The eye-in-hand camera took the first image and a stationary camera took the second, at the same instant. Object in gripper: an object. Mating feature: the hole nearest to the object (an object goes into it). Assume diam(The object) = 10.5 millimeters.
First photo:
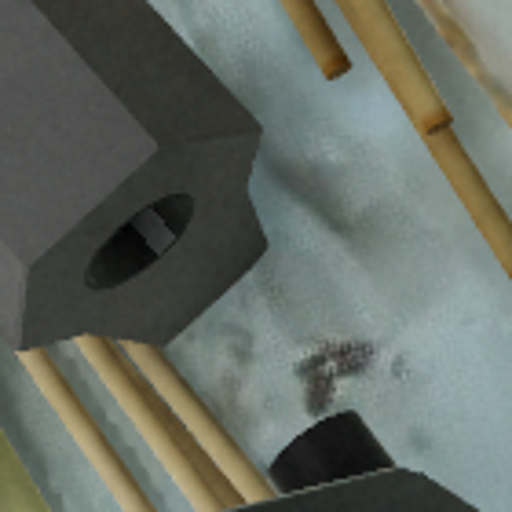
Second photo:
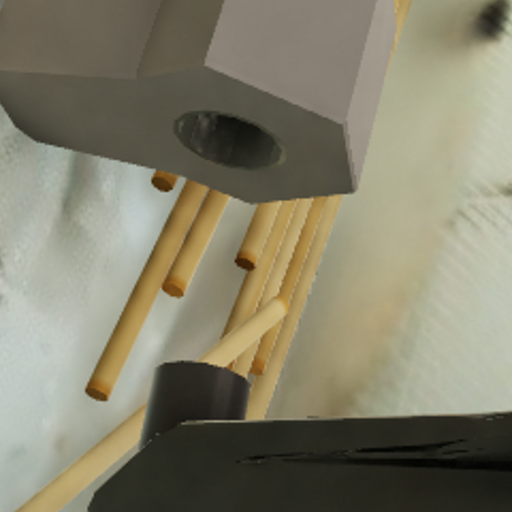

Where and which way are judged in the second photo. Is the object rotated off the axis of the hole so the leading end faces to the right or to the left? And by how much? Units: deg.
Left, 5 degrees
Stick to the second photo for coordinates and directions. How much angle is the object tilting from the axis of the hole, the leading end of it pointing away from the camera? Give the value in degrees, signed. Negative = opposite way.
5
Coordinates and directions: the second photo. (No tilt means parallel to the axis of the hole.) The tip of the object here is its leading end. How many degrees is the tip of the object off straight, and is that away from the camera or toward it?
5°, away from the camera
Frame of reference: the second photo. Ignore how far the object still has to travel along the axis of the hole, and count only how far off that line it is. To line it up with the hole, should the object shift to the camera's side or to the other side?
the other side
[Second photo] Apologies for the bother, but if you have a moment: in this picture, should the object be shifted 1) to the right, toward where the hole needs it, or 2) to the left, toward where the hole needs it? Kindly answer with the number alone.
2
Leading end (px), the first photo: x=314, y=447
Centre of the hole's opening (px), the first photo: x=140, y=242
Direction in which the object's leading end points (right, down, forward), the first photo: [-0.54, -0.72, 0.44]
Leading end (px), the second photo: x=202, y=380
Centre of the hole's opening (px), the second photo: x=230, y=141
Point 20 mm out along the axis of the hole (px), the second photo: x=182, y=299
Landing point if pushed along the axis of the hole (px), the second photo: x=268, y=149
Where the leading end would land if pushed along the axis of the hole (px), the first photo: x=128, y=230
